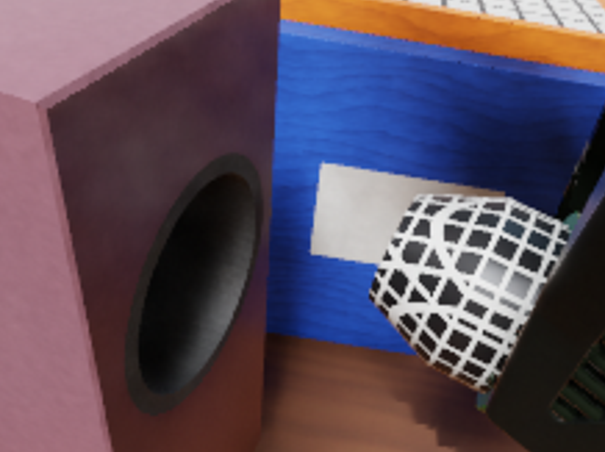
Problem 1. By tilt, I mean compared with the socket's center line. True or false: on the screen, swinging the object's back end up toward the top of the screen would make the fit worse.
False

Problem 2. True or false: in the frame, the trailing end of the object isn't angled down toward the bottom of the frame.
False

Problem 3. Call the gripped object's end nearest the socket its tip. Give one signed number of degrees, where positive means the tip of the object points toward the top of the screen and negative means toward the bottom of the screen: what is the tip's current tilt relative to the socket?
9

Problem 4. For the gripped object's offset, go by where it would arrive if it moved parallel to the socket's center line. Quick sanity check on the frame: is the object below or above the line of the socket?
Above

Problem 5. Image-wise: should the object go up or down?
Down

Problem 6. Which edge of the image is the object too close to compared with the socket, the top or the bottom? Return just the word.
top

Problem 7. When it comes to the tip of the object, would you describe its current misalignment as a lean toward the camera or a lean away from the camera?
Toward

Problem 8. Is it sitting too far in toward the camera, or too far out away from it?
Too far out away from it

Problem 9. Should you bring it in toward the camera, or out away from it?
In toward the camera

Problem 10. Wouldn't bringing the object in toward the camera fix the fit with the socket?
Yes
